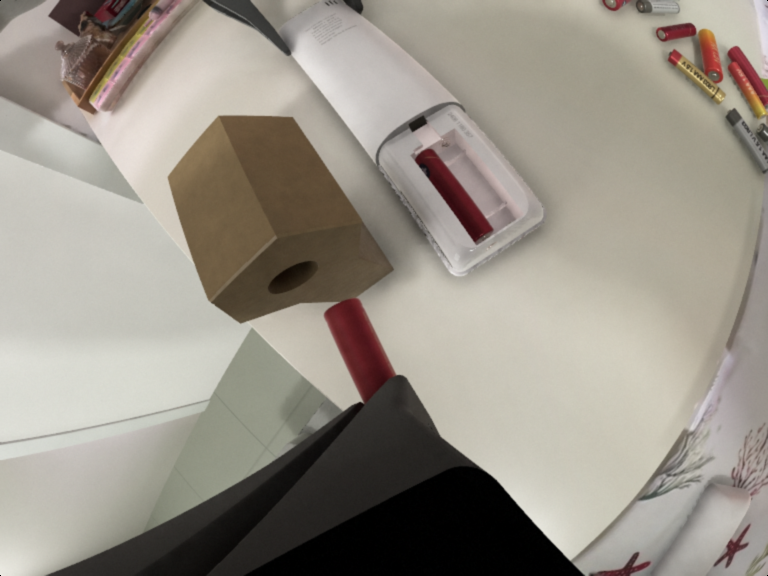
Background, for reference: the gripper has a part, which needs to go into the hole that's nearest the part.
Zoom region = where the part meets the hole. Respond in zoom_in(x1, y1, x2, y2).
zoom_in(190, 190, 410, 410)
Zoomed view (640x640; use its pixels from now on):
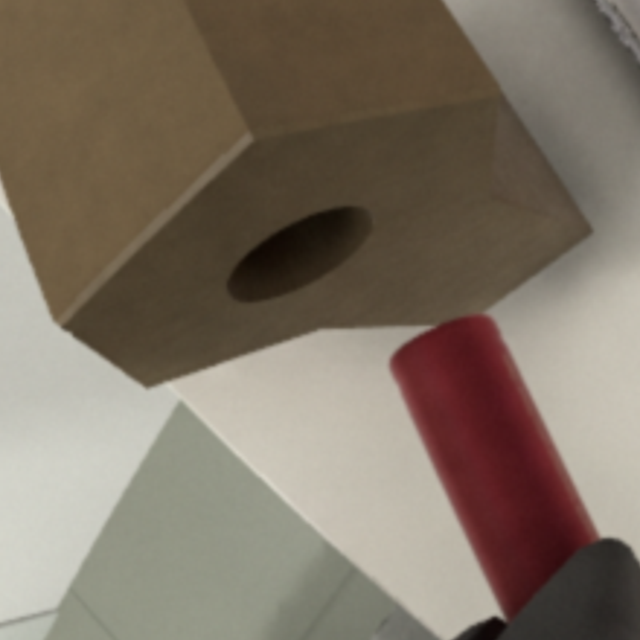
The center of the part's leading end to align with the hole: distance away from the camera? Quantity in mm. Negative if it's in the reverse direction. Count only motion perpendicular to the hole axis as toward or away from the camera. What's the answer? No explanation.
2.3
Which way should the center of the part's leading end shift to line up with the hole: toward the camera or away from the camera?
away
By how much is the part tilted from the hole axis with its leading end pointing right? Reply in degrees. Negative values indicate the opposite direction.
6
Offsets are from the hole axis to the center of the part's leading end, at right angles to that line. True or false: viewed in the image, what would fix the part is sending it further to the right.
False
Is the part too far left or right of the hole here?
right
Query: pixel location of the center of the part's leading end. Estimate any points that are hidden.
(438, 335)
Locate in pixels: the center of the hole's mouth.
(301, 256)
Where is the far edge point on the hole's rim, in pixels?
(317, 279)
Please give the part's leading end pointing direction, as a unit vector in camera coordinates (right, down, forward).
[-0.43, -0.87, 0.22]
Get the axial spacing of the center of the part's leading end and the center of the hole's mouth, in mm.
13.5 mm
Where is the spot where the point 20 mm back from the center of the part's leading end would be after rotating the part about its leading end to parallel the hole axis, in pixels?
(559, 535)
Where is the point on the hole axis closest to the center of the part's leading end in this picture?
(370, 381)
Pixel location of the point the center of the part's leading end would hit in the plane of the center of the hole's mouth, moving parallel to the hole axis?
(365, 209)
